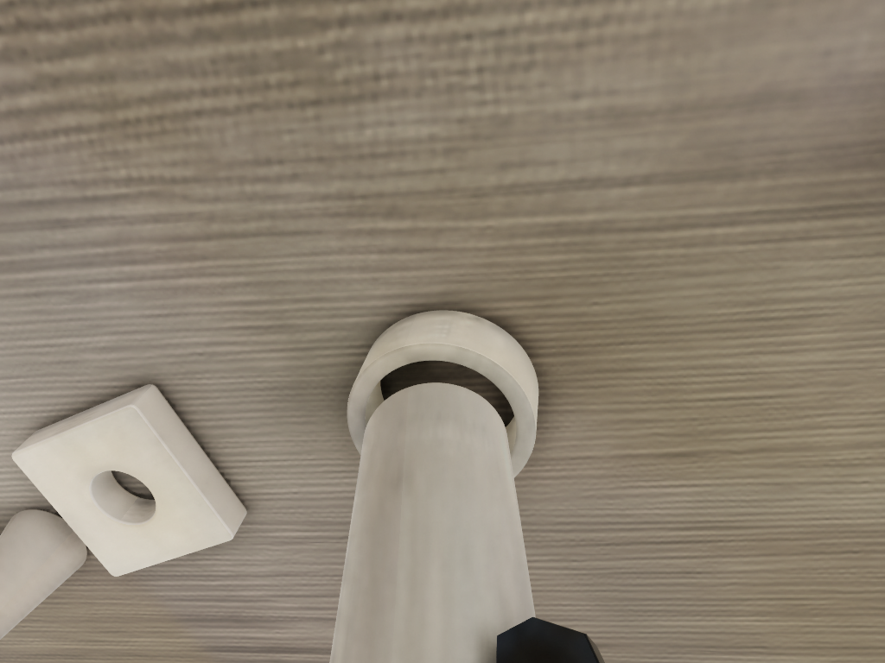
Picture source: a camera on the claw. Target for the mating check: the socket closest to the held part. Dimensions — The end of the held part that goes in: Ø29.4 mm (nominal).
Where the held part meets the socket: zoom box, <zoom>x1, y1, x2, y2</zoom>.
<zoom>220, 143, 740, 663</zoom>
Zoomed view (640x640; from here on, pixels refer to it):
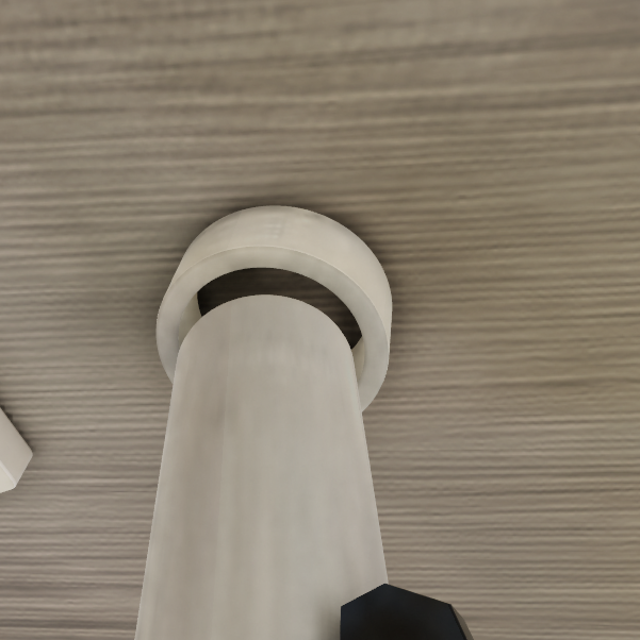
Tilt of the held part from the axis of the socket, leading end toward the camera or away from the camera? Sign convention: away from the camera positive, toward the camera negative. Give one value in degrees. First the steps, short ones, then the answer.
Leading end at (265, 368)
50 mm back along its center line: (266, 612)
If it were straight, that would be at (199, 620)
The difference has a component of 20.7 px toward the camera
At about 5.63 px/mm, that's 20.7 / 5.63 = 3.7 mm
Its back end leans asin(3.7 / 50) = 4° that way, so its leading end points away from the camera
=> 4
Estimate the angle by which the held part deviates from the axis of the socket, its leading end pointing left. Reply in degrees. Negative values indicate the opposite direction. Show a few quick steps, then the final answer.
Leading end at (265, 368)
50 mm back along its center line: (266, 612)
If it were straight, that would be at (199, 620)
The difference has a component of 62.7 px right
At about 8.48 px/mm, that's 62.7 / 8.48 = 7.4 mm
Its back end leans asin(7.4 / 50) = 9° that way, so its leading end points left
=> 9
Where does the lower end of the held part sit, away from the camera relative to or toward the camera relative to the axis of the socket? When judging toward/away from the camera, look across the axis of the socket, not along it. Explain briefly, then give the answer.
Leading end at (265, 368), socket at (269, 350)
Gap along the axis ≈ 7.4 mm
Pushed straight in, it lands at (271, 343)
Its miss has a component of 7.3 px toward the camera
Scale that way ≈ 4.66 px/mm
Offset = 7.3 / 4.66 = 1.6 mm
=> Toward
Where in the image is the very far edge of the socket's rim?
(251, 420)
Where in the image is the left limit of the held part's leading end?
(177, 352)
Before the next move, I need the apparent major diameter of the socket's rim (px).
188
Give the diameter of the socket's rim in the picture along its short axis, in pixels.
152
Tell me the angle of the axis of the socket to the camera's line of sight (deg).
37
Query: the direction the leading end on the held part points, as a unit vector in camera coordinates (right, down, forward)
[-0.01, -0.44, 0.90]
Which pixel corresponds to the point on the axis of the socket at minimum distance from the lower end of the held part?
(262, 375)
